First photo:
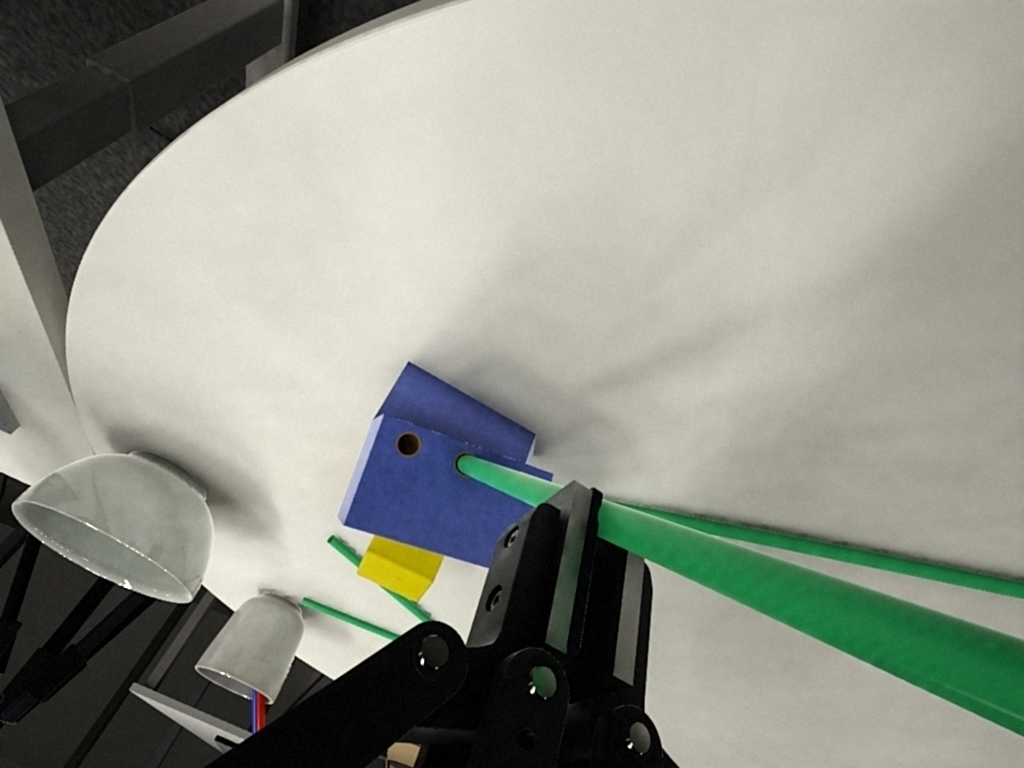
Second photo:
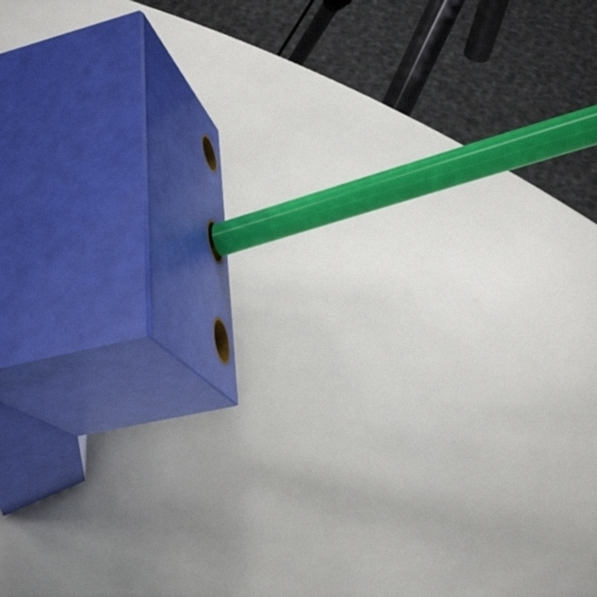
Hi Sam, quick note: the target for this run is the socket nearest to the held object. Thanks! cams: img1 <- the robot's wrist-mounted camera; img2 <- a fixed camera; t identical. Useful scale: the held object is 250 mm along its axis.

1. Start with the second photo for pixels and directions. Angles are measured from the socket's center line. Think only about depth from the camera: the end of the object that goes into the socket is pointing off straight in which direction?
Away from the camera
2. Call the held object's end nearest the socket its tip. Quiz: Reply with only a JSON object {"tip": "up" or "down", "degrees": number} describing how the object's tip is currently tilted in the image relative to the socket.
{"tip": "down", "degrees": 3}
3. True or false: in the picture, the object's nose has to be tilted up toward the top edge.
True
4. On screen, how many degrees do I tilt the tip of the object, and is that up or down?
3°, up
